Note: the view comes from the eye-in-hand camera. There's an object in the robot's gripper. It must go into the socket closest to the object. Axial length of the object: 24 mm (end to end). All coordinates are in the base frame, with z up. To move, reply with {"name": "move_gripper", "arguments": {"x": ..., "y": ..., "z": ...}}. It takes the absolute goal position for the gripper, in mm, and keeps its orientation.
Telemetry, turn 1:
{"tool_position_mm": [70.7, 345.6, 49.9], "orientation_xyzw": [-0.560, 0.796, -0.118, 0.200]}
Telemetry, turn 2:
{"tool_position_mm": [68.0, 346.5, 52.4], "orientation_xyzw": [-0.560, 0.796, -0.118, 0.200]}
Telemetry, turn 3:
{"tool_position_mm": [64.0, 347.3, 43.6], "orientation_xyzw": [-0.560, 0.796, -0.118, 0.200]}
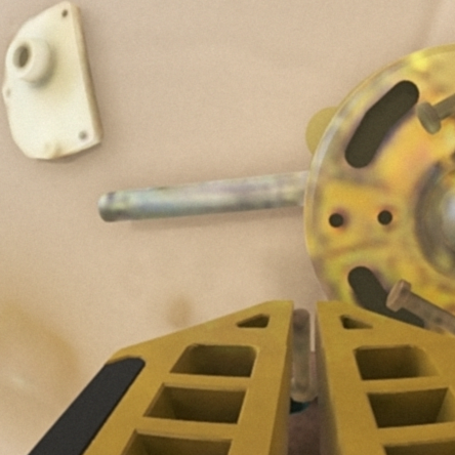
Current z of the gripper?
43.6
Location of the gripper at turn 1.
[70.7, 345.6, 49.9]
